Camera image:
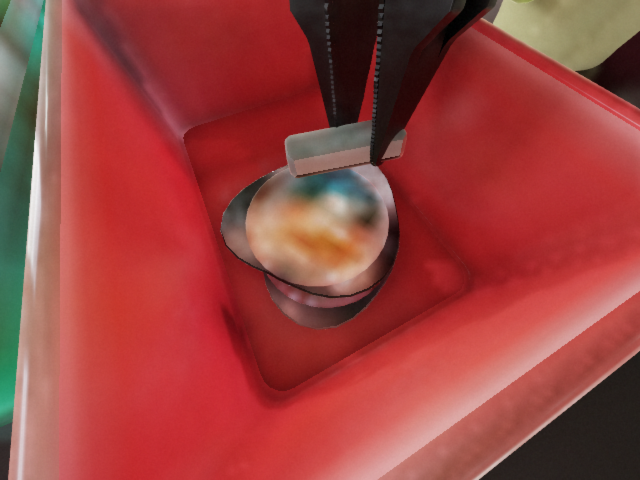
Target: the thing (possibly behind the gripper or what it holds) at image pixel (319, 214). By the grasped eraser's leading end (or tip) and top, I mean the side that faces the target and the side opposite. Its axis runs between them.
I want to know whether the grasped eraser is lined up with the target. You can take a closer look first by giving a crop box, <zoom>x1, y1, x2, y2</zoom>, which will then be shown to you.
<zoom>160, 40, 430, 310</zoom>
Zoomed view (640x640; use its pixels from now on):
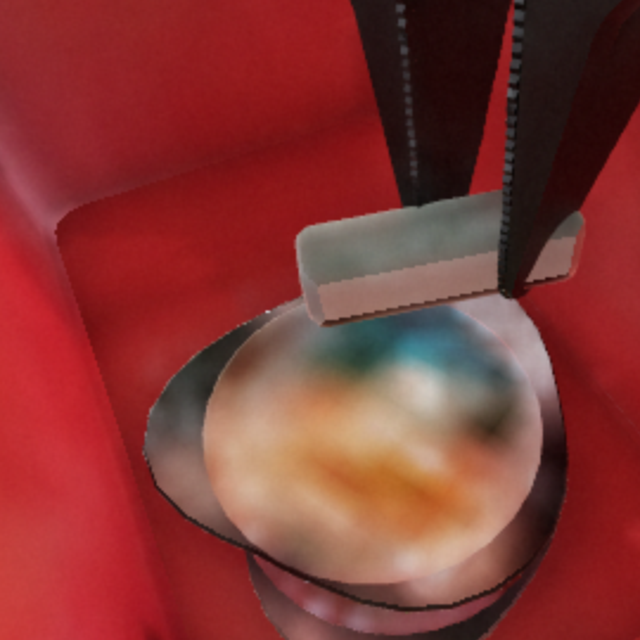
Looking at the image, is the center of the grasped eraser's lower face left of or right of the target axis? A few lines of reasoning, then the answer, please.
Leading end at x=436, y=284, target at x=377, y=412
Gap along the axis ≈ 14.9 mm
Pushed straight on, it lands at x=428, y=352
Its miss has a component of 46.8 px right
Scale that way ≈ 6.22 px/mm
Offset = 46.8 / 6.22 = 7.5 mm
So: right
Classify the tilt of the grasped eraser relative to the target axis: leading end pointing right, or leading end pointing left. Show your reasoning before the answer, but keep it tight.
Leading end at x=436, y=284
10 mm back along its center line: x=434, y=212
If it were straight, that would be at x=443, y=222
The difference has a component of 9.0 px left
At about 8.18 px/mm, that's 9.0 / 8.18 = 1.1 mm
Its top leans asin(1.1 / 10) = 6° that way, so its leading end points right
So: right
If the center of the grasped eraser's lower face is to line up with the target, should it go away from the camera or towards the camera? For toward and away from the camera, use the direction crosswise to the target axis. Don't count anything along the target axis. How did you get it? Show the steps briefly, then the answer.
Leading end at x=436, y=284, target at x=377, y=412
Gap along the axis ≈ 14.9 mm
Pushed straight on, it lands at x=428, y=352
Its miss has a component of 62.4 px away from the camera
Scale that way ≈ 5.18 px/mm
Offset = 62.4 / 5.18 = 12.0 mm
So: towards
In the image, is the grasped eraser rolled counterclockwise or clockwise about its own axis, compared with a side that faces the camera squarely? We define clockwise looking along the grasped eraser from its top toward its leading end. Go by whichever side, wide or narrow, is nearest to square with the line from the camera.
counterclockwise
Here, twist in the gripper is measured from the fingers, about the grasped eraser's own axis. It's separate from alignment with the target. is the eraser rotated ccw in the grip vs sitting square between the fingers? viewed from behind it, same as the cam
no
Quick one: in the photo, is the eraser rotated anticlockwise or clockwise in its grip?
It's rotated clockwise in its grip.
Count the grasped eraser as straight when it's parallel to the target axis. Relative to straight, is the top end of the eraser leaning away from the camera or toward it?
It leans 12 degrees away from the camera.
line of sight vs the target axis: 32 degrees
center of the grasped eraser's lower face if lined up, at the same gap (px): x=376, y=352
